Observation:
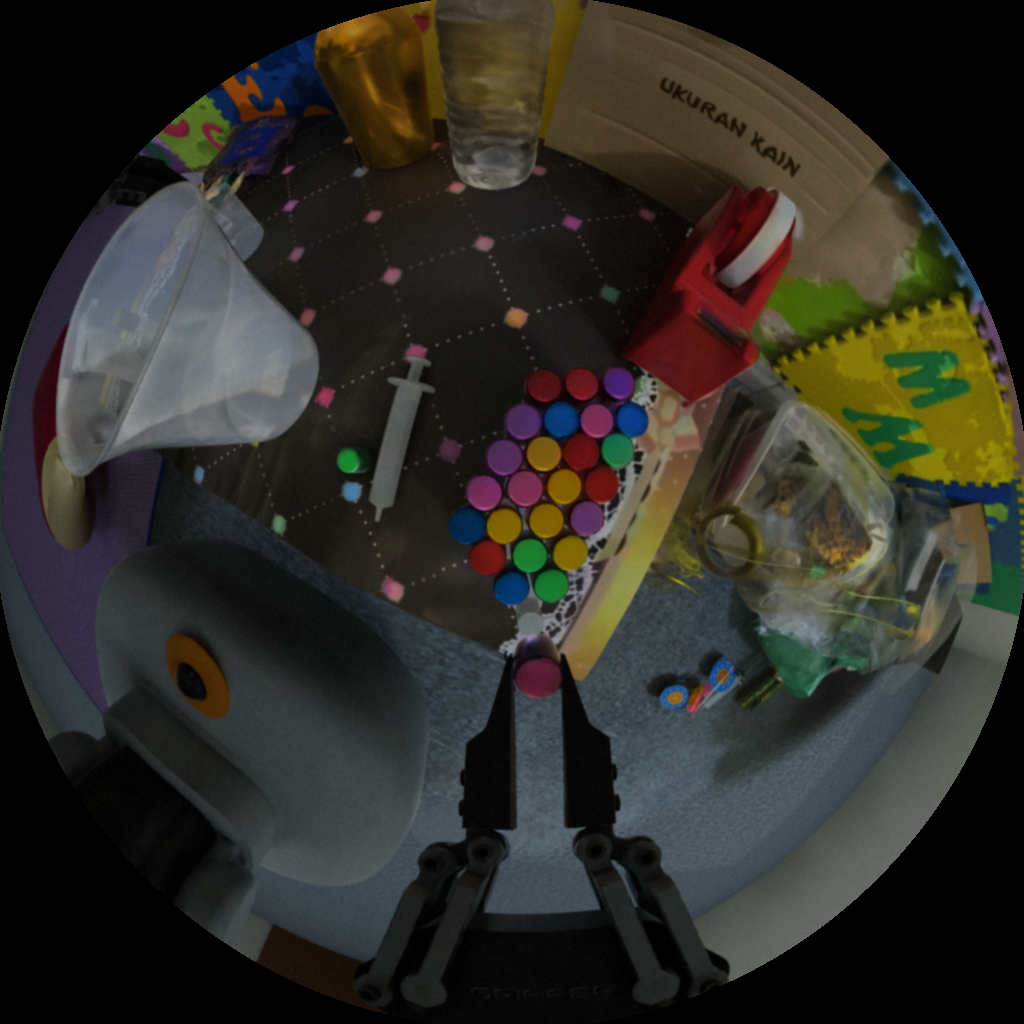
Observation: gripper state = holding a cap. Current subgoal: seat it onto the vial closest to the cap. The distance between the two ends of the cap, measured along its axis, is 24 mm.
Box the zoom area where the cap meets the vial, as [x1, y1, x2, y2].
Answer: [480, 580, 620, 720]
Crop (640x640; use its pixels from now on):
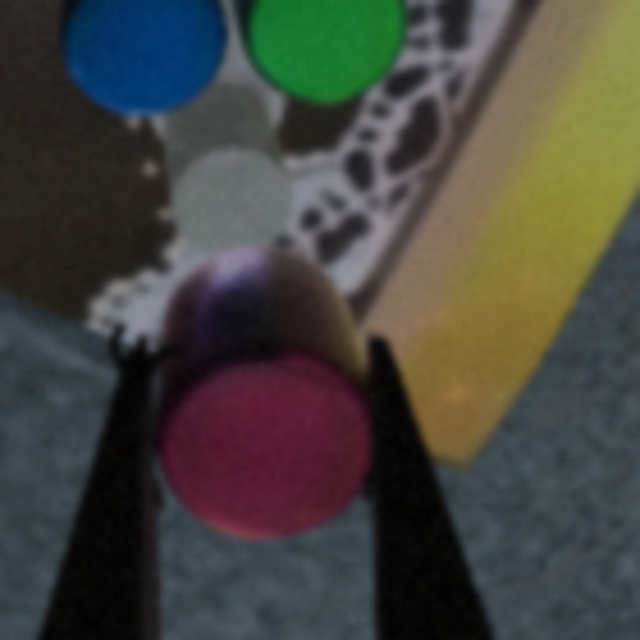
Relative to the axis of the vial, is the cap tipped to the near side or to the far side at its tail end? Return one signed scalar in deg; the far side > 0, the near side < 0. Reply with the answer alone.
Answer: -6
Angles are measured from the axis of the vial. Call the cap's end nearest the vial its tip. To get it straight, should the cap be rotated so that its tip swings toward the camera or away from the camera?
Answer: Toward the camera
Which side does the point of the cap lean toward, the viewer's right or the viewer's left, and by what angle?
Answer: The viewer's right, 2°
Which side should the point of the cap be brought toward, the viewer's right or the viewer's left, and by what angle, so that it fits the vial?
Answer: The viewer's left, 2°
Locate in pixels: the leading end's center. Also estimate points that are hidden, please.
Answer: (256, 333)
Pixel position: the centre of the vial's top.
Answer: (232, 203)
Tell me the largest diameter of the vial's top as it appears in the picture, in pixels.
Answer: 123
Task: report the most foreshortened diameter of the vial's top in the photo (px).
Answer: 109
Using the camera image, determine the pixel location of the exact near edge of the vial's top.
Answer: (221, 148)
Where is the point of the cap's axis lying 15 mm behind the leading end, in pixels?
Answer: (263, 403)
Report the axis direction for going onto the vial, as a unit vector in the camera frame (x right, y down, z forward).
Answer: [-0.03, -0.10, 0.99]
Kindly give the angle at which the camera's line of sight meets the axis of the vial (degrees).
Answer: 24
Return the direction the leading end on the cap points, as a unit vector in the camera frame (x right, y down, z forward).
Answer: [0.03, 0.00, 1.00]
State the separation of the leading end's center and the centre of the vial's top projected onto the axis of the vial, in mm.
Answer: 25
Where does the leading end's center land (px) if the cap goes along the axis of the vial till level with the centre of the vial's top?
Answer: (233, 219)
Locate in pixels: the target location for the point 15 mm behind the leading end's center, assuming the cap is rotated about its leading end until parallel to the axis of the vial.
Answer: (274, 419)
